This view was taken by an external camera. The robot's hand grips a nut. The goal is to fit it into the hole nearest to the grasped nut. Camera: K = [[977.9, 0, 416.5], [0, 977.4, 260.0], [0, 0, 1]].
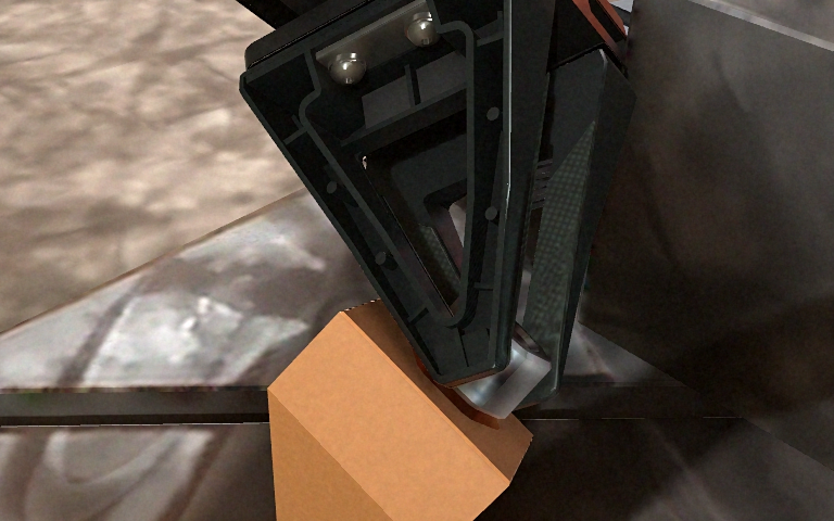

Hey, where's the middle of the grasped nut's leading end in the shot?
(459, 382)
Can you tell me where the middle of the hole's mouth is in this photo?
(454, 384)
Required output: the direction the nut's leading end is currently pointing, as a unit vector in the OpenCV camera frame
[-0.65, 0.74, 0.17]
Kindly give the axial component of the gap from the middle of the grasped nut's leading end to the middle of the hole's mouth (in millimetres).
1.2 mm
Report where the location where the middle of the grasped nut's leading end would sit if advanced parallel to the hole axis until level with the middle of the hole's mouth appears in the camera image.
(456, 385)
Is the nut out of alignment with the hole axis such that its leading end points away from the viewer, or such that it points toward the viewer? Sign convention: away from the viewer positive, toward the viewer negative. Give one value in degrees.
-1
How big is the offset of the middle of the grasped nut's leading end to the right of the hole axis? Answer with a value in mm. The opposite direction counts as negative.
0.4
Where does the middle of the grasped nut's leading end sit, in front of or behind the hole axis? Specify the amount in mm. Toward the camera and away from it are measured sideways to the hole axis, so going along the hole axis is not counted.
in front, 0.1 mm
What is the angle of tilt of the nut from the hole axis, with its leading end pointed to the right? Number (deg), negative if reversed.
2
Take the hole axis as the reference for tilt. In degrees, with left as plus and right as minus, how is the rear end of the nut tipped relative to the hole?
+2°
